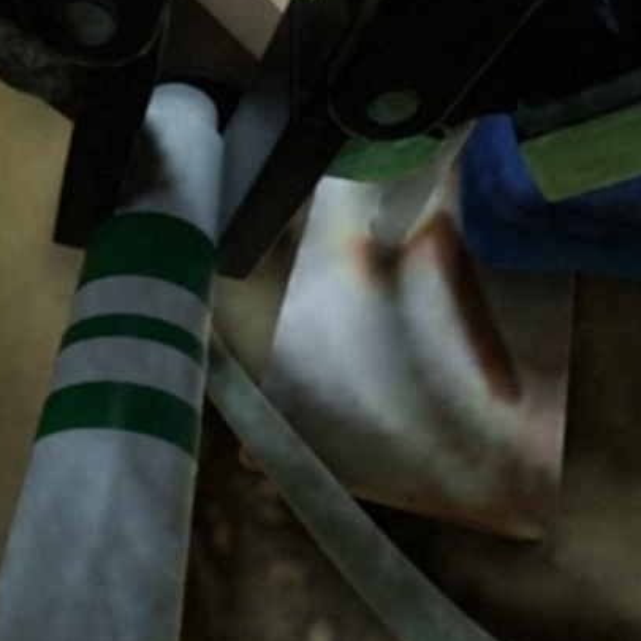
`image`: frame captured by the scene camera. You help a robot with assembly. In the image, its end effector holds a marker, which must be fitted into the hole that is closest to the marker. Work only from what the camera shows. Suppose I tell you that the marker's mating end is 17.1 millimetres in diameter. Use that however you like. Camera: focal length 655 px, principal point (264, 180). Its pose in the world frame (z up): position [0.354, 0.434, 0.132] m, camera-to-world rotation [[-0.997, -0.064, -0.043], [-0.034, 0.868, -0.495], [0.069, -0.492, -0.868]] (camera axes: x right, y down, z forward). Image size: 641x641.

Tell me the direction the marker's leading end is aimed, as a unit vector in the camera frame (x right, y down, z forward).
[0.03, -0.72, 0.70]
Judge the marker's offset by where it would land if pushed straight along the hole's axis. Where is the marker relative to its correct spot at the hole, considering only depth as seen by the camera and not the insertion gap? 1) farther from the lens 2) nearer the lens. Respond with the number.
2
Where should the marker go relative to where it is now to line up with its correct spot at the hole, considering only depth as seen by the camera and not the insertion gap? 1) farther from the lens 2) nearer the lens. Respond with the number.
1
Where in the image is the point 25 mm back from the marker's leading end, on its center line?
(157, 230)
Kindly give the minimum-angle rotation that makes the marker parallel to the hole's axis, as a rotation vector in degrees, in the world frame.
[0, 0, 1]
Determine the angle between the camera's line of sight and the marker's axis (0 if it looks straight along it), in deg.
41.0°
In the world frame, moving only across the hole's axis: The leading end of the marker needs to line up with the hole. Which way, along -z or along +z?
-z
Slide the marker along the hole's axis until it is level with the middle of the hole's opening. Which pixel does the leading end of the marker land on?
(179, 108)
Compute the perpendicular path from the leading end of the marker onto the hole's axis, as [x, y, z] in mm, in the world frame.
[-2.4, 0.6, -2.6]
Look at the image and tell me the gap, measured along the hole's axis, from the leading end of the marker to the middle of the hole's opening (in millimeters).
1.9 mm
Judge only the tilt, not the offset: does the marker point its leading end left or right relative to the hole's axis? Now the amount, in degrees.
Right, 1.2°
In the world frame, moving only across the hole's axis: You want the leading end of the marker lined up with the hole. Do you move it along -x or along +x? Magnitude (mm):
-x, 2.4 mm
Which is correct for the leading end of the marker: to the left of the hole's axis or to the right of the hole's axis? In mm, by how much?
Left, 2.6 mm
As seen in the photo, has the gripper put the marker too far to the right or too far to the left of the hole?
It has put it too far to the left.
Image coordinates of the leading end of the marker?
(178, 115)
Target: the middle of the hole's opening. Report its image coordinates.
(193, 120)
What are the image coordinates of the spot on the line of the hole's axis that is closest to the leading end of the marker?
(192, 127)
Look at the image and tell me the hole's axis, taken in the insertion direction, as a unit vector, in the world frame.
[0.01, -0.97, -0.26]
